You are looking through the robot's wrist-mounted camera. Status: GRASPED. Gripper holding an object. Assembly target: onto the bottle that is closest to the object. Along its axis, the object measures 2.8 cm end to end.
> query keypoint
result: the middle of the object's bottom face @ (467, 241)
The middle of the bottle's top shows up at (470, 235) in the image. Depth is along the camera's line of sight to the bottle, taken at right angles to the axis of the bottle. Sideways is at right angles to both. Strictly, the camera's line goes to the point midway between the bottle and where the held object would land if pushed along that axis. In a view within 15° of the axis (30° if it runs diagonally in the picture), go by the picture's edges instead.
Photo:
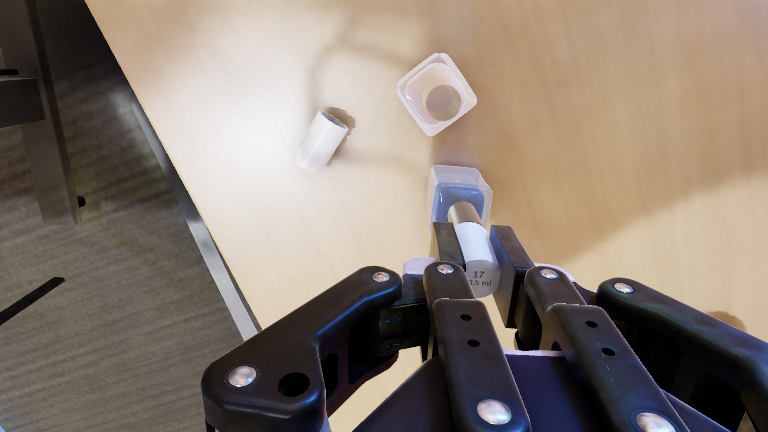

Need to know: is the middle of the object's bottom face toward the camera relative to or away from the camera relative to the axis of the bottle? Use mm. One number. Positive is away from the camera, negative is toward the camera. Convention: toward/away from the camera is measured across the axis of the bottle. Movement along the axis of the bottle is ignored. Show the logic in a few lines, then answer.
Leading end at (467, 241), bottle at (470, 235)
Gap along the axis ≈ 3.4 mm
Pushed straight on, it lands at (465, 237)
Its miss has a component of 0.4 px away from the camera
Scale that way ≈ 2.26 px/mm
Offset = 0.4 / 2.26 = 0.2 mm
Final answer: 0.2
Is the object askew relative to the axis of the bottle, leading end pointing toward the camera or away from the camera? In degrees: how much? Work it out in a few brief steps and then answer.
If it were straight, the object would be seen about 25° from end-on
It's seen about 29° from end-on
Its rear end leans 29 - 25 = 4° away from the camera, so its leading end points toward the camera
Final answer: 4° toward
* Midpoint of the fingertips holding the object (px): (468, 247)
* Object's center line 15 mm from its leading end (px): (472, 260)
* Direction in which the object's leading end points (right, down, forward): [0.04, -0.42, 0.91]
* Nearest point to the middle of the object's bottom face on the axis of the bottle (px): (471, 239)
